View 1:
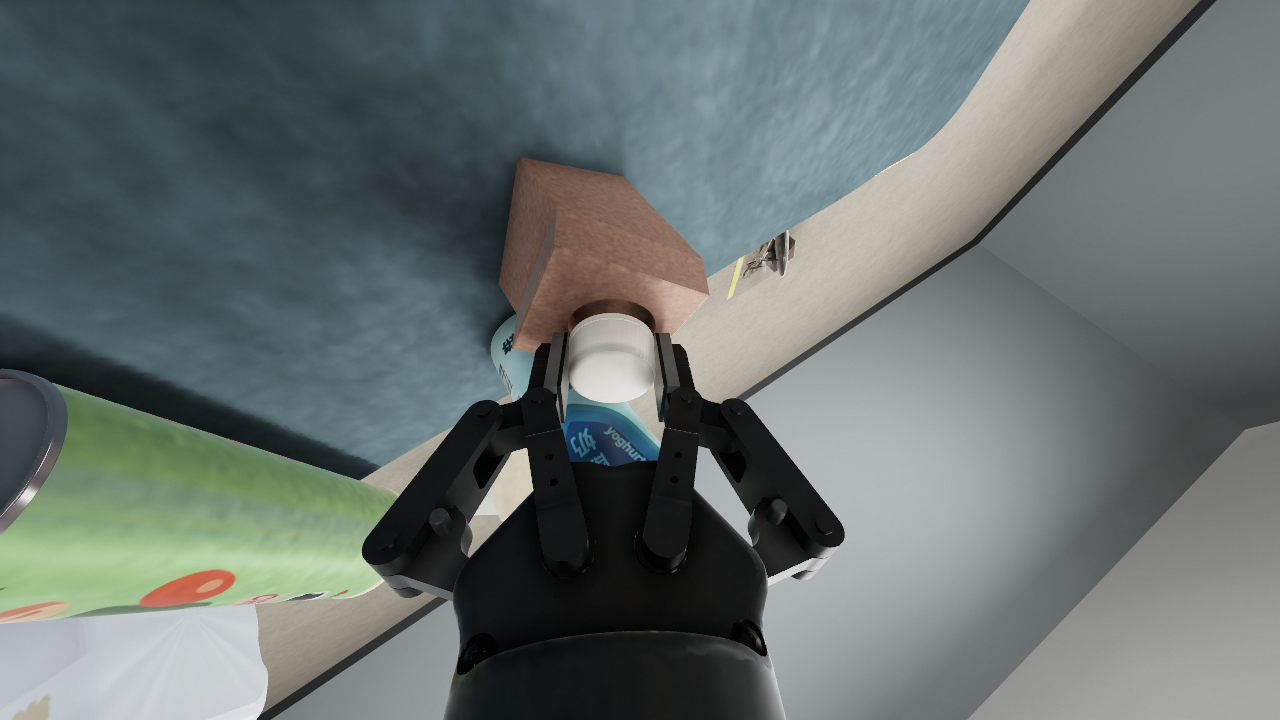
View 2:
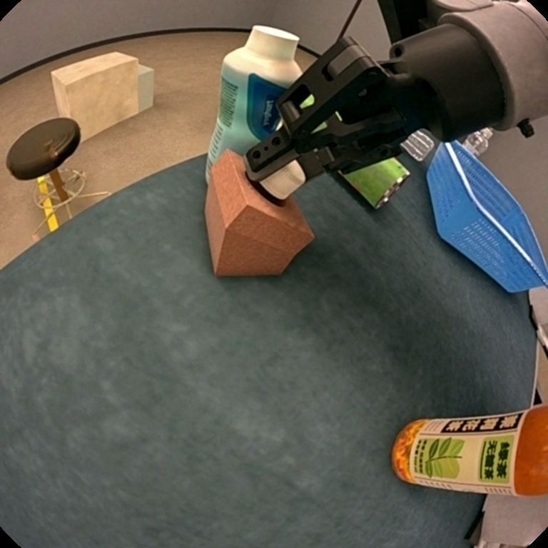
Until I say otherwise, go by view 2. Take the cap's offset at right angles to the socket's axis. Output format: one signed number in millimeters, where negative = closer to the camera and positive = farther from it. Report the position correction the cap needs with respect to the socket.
-2.4

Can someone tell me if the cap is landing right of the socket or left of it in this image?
It's landing left of it.

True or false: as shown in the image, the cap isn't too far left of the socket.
False

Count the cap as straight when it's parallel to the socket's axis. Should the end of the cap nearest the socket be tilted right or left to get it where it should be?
right

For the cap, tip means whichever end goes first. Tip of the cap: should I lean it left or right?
Right.

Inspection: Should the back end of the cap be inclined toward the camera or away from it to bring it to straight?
The back end should be inclined 4° away from the camera.

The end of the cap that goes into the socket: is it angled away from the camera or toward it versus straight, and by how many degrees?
Away from the camera, 4°

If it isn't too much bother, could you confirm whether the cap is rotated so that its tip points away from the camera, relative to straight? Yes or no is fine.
Yes
